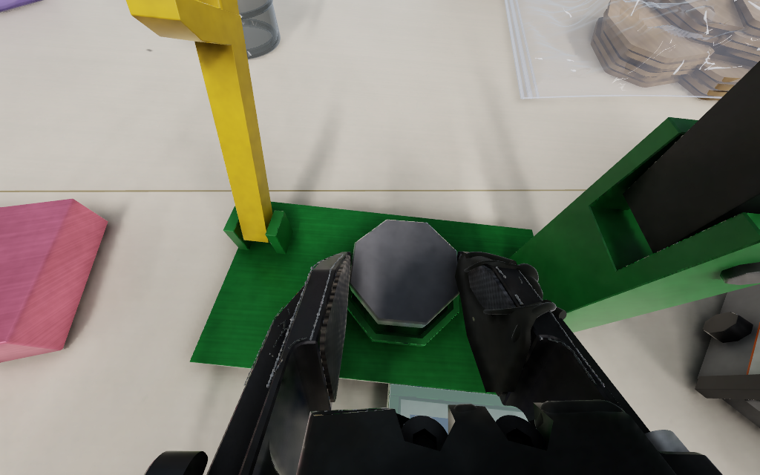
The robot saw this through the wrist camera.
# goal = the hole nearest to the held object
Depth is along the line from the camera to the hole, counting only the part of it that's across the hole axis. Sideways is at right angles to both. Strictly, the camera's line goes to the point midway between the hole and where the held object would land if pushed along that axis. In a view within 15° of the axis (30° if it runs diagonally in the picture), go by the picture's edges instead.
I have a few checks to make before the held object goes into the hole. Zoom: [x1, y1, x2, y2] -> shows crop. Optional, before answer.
[300, 220, 500, 420]
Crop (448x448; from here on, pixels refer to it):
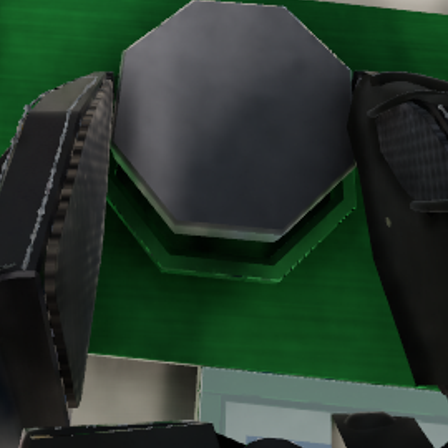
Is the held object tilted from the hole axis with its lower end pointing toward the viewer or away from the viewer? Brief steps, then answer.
If it were straight, the held object would be seen about 24° from end-on
It's seen about 18° from end-on
Its top leans 24 - 18 = 6° toward the viewer, so its lower end points away from the viewer
So: Away
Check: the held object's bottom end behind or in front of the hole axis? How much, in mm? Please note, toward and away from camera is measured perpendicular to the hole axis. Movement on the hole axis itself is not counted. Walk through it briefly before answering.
Lower end at (229, 124), hole at (227, 140)
Gap along the axis ≈ 7.4 mm
Pushed straight in, it lands at (224, 137)
Its miss has a component of 1.7 px away from the viewer
Scale that way ≈ 4.39 px/mm
Offset = 1.7 / 4.39 = 0.4 mm
So: 0.4 mm behind
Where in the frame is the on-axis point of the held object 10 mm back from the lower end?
(233, 108)
